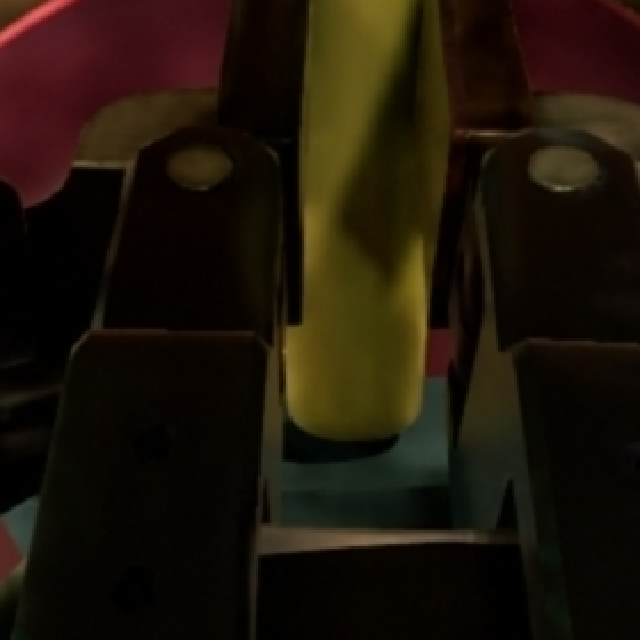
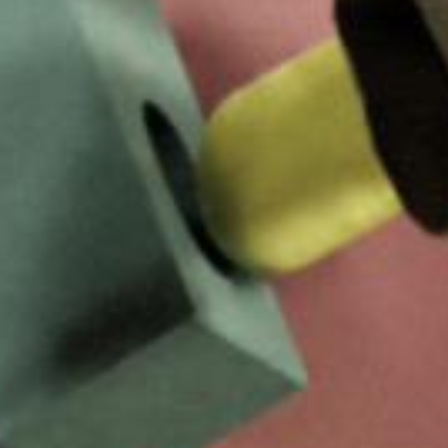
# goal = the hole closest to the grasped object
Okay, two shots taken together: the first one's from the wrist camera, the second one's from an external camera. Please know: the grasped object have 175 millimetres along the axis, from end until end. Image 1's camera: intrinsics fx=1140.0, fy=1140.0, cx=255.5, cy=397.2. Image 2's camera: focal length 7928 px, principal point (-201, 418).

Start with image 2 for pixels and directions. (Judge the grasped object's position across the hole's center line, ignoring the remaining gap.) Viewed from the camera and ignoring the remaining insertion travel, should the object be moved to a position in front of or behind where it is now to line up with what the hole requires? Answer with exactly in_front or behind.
behind
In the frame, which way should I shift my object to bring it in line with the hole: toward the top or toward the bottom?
top
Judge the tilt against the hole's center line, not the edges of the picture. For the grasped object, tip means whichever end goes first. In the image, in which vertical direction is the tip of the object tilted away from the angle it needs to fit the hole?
Up
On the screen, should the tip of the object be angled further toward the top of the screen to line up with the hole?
No
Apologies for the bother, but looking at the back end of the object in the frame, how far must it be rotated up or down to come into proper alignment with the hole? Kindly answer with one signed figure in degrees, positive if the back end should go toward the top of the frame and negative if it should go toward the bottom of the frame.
+3.0°
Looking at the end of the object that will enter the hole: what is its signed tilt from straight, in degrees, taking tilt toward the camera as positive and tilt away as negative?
-6.2°
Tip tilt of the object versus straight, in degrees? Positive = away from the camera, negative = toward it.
+6.2°
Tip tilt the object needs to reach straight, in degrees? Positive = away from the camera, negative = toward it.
-6.2°
